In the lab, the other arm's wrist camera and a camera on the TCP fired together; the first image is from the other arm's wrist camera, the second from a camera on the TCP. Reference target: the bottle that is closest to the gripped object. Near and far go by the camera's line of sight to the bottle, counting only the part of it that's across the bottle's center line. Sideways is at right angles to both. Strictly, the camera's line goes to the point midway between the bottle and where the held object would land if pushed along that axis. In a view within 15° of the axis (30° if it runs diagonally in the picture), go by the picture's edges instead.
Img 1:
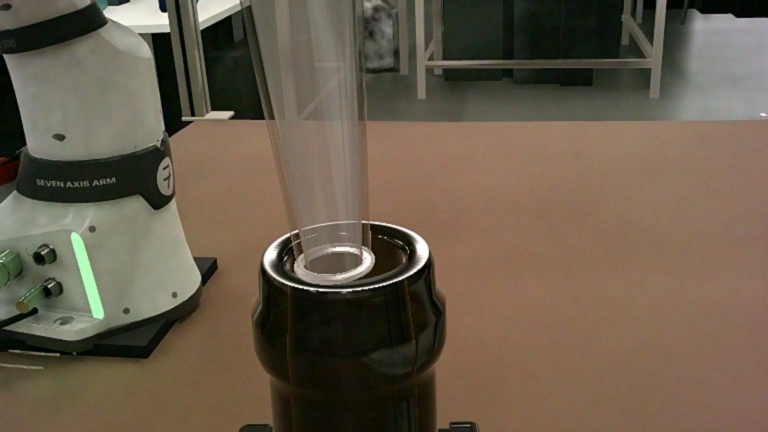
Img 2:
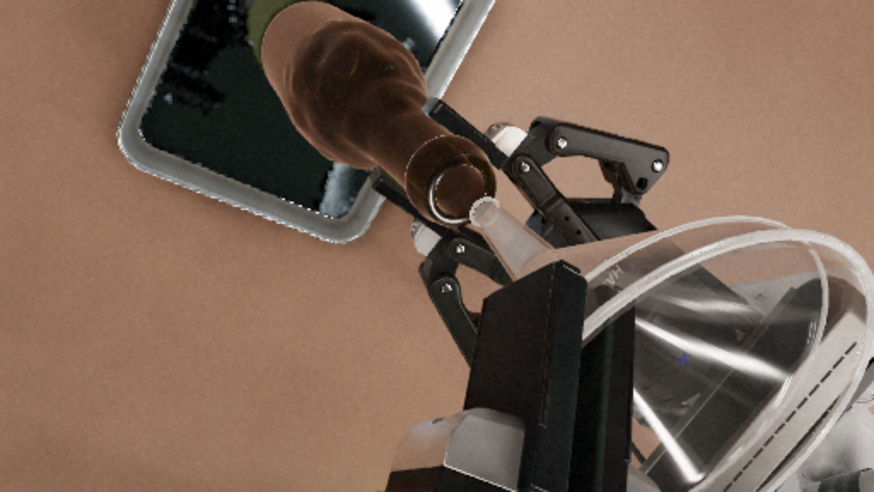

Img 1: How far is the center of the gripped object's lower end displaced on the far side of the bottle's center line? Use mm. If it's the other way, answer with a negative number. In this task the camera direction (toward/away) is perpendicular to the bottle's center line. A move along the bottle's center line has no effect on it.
-11

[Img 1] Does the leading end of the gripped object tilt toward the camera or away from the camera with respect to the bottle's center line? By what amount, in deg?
0.8 degrees away

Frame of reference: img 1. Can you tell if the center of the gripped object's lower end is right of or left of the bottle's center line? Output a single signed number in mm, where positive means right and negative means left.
-2

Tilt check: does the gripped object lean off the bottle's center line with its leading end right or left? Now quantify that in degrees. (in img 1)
2.7 degrees right

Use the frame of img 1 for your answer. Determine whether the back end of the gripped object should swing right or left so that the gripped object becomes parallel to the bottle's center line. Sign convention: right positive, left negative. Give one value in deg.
2.7
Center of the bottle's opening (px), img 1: [345, 253]
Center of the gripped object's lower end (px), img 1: [335, 267]
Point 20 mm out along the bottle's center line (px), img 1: [338, 136]
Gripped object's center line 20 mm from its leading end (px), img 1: [319, 142]
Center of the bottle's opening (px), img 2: [461, 191]
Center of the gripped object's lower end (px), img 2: [484, 211]
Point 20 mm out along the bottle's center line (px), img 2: [485, 213]
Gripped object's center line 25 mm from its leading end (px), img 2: [514, 244]
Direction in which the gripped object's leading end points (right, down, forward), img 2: [-0.34, -0.48, 0.81]
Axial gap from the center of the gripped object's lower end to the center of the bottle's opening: 3 mm
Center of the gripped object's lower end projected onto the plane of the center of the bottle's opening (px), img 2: [481, 208]
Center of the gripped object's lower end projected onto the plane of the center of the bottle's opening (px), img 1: [336, 283]
